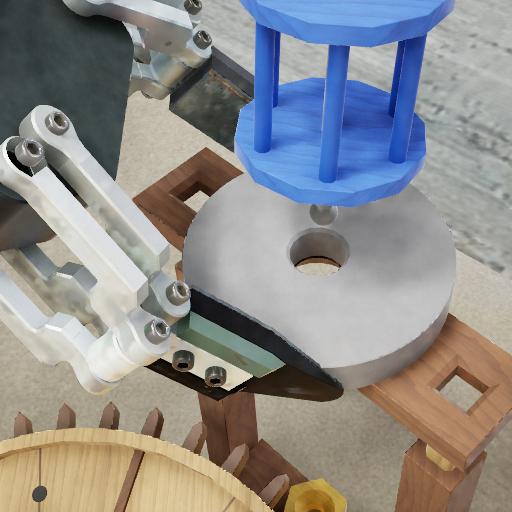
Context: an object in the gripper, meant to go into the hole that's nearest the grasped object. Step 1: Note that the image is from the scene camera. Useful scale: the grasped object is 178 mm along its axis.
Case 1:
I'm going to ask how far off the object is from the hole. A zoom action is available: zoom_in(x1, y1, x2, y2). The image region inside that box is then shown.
zoom_in(240, 150, 420, 330)
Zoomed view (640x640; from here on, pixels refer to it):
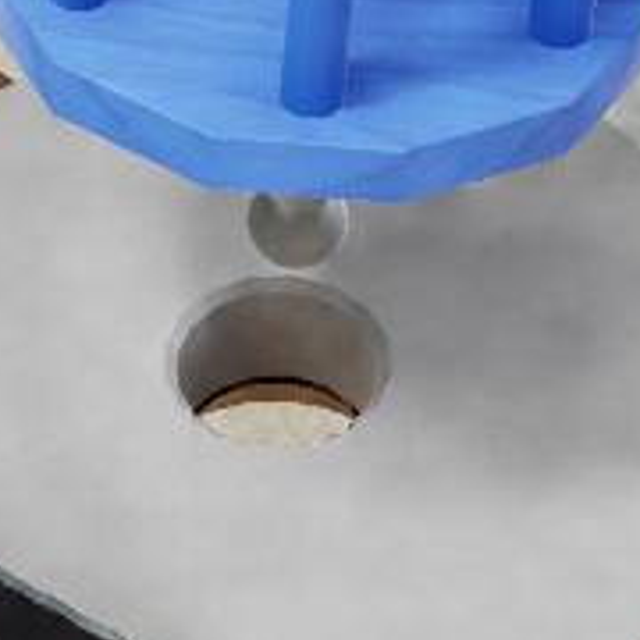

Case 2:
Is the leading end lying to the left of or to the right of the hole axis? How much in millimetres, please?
1 mm right

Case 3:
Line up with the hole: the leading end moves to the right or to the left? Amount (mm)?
1 mm left

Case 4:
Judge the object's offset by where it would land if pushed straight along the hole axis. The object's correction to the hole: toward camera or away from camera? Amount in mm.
Toward camera, 1 mm.

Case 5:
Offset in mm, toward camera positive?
-1 mm

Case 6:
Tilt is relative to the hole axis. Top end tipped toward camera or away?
away

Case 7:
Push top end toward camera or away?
toward

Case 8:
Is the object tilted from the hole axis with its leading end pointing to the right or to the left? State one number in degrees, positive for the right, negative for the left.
-3

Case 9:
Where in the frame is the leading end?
(293, 257)

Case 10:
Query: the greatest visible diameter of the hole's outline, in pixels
209

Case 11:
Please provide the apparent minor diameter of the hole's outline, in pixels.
159

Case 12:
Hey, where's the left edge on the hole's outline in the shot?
(171, 359)

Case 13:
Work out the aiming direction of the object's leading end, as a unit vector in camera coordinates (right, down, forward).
[-0.02, 0.72, 0.70]

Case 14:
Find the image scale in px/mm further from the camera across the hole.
9.3

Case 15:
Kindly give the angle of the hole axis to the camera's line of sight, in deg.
40

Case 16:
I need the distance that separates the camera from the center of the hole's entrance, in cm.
26.2 cm

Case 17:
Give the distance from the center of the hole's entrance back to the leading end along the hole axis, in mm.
11

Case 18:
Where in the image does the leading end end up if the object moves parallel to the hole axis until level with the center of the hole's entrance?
(291, 350)
